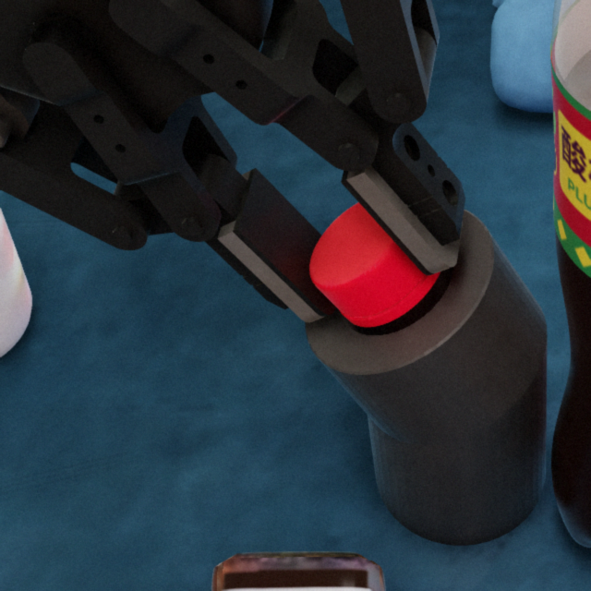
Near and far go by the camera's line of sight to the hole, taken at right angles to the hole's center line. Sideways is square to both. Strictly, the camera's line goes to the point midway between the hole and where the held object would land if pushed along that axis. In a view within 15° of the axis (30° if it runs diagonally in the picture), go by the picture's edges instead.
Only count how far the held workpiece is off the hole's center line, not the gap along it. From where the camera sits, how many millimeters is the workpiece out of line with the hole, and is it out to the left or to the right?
1 mm, to the right

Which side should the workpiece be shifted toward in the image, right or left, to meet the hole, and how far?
Left, 1 mm

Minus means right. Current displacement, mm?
-1 mm

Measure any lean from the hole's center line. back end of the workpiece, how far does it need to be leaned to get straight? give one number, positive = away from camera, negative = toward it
-6°

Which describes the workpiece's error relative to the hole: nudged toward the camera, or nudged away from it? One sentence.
It's nudged toward the camera.

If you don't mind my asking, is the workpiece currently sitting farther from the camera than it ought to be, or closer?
closer

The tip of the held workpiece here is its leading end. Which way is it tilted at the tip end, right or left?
right
